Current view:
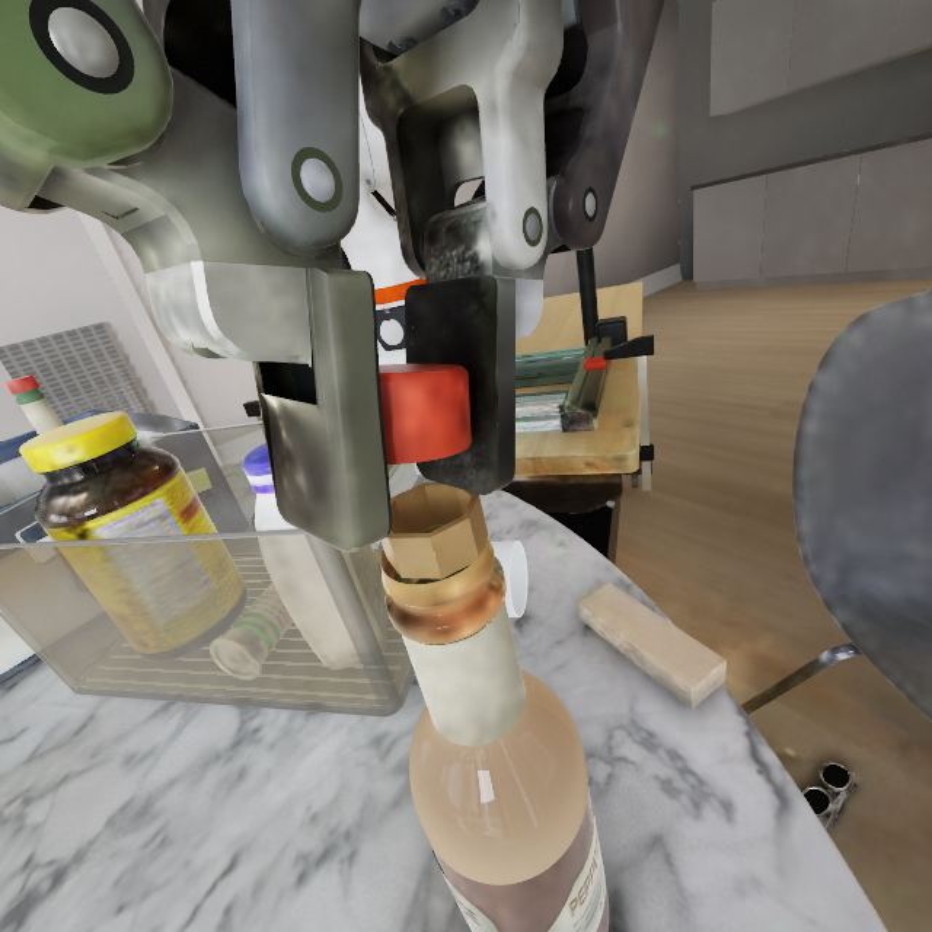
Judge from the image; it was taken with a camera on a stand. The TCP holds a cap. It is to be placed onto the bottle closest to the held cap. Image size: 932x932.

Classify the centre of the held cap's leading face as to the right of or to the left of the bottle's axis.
Left
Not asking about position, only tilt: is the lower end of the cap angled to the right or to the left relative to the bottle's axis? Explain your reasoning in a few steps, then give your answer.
Lower end at (402, 445)
10 mm back along its center line: (398, 386)
If it were straight, that would be at (385, 390)
The difference has a component of 13.7 px to the right
At about 6.1 px/mm, that's 13.7 / 6.1 = 2.2 mm
Its back end leans asin(2.2 / 10) = 13° that way, so its lower end points to the left
=> Left
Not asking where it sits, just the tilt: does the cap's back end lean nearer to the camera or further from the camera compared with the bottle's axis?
Further
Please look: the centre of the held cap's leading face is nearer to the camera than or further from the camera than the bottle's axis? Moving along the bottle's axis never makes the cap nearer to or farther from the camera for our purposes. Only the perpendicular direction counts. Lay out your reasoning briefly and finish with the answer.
Lower end at (402, 445), bottle at (426, 507)
Gap along the axis ≈ 15.8 mm
Pushed straight on, it lands at (424, 520)
Its miss has a component of 12.5 px nearer to the camera
Scale that way ≈ 2.65 px/mm
Offset = 12.5 / 2.65 = 4.7 mm
=> Nearer
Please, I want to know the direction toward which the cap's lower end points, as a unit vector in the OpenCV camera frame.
[0.02, 0.96, 0.27]
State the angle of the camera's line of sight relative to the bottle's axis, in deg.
60
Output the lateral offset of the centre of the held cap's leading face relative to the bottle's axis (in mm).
4.8
